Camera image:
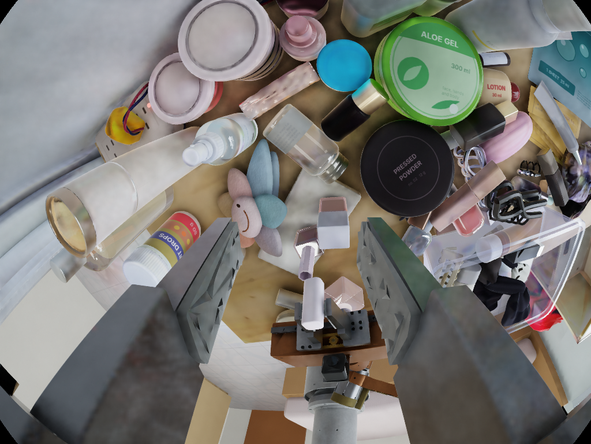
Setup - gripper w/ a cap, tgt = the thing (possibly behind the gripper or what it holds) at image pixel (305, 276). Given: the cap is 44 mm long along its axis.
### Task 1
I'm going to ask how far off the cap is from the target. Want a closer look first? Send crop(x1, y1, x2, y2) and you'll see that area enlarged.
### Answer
crop(270, 230, 370, 330)
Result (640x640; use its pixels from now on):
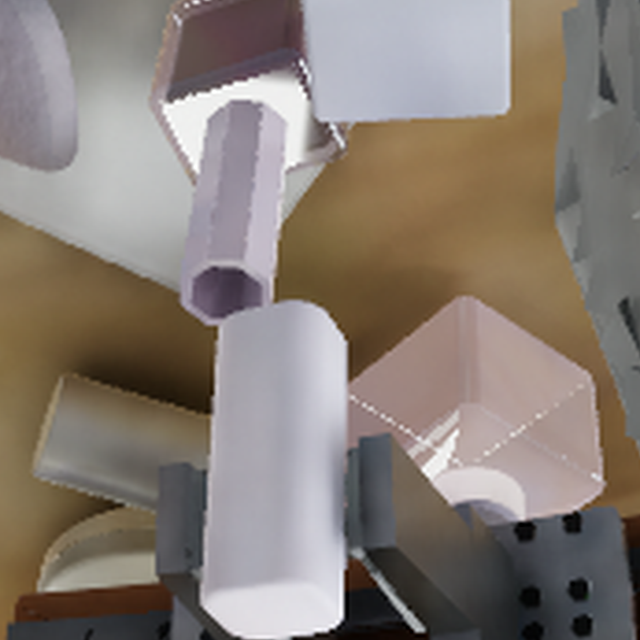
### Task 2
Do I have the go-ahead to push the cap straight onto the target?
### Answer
No. Tilt the cap's back end 3° left and 11° toward the camera, pivoting on its leading end. Shift the cap 9 mm left and 2 mm away from the camera. Then slide it straight on.
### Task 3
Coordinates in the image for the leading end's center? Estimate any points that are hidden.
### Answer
[282, 336]
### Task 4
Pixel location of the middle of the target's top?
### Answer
[225, 294]
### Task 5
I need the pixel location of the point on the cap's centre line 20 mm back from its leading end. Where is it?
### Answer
[278, 457]
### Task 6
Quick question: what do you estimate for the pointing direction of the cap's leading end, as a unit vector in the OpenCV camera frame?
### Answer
[0.07, -0.66, 0.75]
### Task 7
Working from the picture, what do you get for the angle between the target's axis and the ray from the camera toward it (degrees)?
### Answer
43
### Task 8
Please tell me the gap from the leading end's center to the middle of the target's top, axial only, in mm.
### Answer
9
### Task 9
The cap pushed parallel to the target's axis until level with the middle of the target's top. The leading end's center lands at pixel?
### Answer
[286, 292]
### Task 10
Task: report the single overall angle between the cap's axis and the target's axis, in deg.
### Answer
11
